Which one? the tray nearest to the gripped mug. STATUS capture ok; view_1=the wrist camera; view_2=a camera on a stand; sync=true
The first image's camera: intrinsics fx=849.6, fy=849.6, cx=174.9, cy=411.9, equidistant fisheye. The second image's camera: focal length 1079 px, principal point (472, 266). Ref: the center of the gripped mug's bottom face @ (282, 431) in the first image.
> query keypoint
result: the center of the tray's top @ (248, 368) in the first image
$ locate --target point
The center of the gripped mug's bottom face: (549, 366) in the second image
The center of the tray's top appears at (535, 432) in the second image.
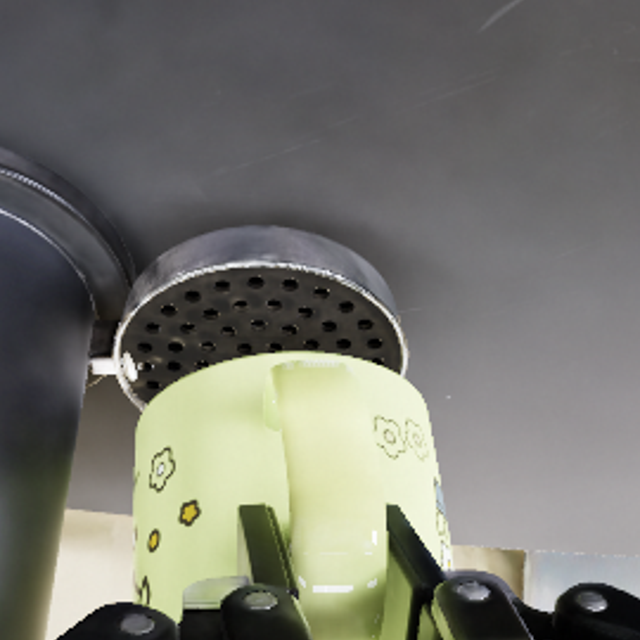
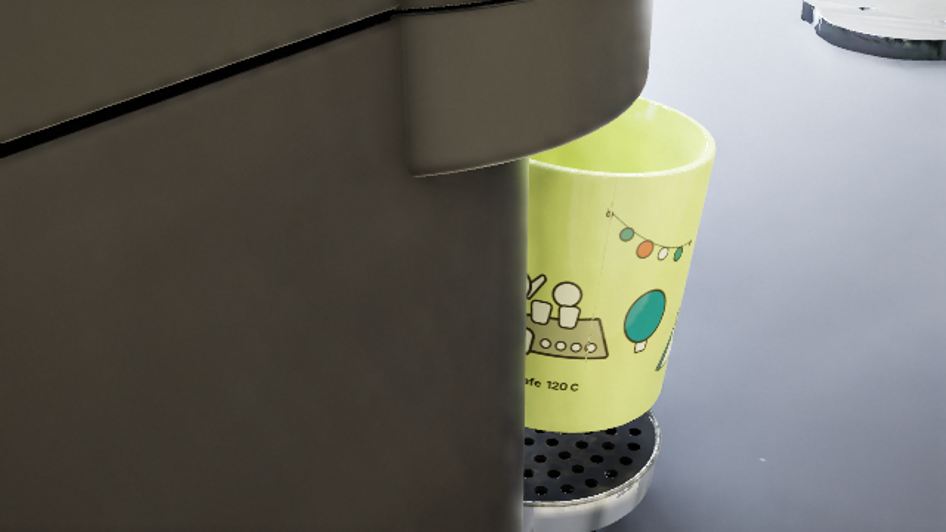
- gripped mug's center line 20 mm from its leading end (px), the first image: (286, 495)
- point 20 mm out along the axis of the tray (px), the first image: (246, 423)
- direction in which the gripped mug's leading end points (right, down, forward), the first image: [0.00, -0.86, 0.51]
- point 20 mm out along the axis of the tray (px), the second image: (536, 388)
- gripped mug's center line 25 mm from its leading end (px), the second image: (558, 308)
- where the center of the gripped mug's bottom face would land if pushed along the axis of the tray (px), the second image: (547, 417)
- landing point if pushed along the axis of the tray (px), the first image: (282, 367)

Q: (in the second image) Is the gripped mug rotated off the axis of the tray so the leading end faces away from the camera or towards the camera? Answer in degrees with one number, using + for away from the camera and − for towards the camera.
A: -1.2

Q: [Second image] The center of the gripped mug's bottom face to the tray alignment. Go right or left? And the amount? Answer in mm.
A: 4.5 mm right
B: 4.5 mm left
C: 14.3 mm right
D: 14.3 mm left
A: B

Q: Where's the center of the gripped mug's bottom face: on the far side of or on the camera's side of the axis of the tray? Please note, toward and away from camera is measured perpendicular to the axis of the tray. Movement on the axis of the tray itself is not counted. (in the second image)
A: far side

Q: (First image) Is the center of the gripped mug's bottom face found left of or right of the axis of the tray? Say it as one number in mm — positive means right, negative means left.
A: 10.4
